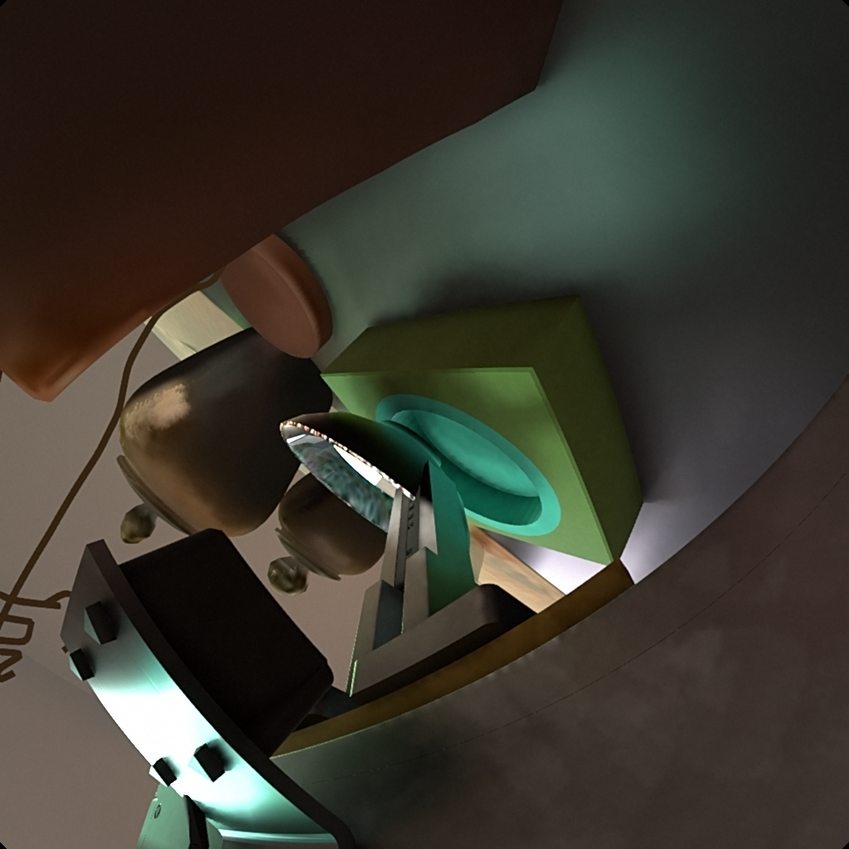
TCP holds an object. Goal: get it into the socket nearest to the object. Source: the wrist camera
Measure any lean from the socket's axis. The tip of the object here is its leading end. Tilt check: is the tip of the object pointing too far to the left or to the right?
left
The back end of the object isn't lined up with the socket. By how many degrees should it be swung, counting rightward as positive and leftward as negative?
-2°
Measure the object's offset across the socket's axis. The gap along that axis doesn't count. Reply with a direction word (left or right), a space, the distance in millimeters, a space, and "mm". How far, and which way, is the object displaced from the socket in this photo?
left 23.6 mm
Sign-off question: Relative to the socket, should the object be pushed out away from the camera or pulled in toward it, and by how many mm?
Out away from the camera, 6.2 mm
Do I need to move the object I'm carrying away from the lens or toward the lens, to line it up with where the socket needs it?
I need to move it away from the lens.
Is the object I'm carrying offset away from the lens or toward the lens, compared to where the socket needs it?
It's offset toward the lens.
